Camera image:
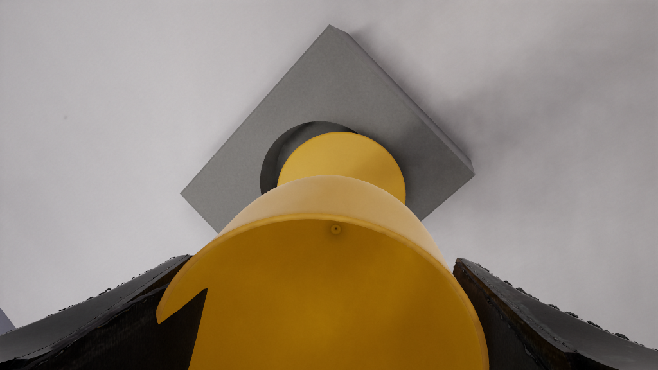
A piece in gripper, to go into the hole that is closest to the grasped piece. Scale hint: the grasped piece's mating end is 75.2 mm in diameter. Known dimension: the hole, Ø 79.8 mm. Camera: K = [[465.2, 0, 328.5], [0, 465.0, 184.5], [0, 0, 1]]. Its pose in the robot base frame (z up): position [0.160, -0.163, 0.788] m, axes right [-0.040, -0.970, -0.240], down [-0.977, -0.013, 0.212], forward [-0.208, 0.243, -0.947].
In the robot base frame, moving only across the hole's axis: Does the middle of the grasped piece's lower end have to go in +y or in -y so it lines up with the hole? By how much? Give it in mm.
13.8 mm +y

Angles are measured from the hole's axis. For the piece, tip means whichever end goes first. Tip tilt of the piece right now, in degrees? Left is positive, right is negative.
+10°

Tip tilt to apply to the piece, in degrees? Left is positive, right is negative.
-10°

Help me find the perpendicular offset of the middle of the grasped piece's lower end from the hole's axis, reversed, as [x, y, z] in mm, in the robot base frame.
[3.0, 13.8, 0.0]

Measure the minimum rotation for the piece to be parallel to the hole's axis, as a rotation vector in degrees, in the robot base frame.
[-10, 2, 0]

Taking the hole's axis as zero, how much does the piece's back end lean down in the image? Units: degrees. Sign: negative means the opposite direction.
1

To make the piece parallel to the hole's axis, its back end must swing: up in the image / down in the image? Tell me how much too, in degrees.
1 degree up

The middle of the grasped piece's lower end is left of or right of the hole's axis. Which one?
Right

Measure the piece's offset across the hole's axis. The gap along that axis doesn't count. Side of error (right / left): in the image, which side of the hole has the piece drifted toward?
Right

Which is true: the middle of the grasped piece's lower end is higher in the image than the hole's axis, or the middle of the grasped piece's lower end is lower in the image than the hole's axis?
Lower

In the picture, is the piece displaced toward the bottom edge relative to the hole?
Yes

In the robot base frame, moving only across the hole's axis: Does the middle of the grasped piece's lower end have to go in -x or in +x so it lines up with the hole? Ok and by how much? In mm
3.0 mm +x

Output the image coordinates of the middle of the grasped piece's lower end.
(340, 195)

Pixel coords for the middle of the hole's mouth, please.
(321, 187)

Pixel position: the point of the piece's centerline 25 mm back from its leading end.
(339, 207)

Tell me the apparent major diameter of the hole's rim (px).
131

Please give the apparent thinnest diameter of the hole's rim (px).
123

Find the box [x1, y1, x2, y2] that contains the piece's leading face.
[277, 131, 405, 255]

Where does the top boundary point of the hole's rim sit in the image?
(321, 121)

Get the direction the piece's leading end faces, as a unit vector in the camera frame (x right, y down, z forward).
[0.06, -0.24, 0.97]

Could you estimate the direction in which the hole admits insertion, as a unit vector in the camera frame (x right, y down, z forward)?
[0.24, -0.21, 0.95]

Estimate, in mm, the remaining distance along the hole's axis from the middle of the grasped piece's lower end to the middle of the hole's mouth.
8.6 mm

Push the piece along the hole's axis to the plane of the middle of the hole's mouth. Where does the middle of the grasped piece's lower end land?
(343, 192)
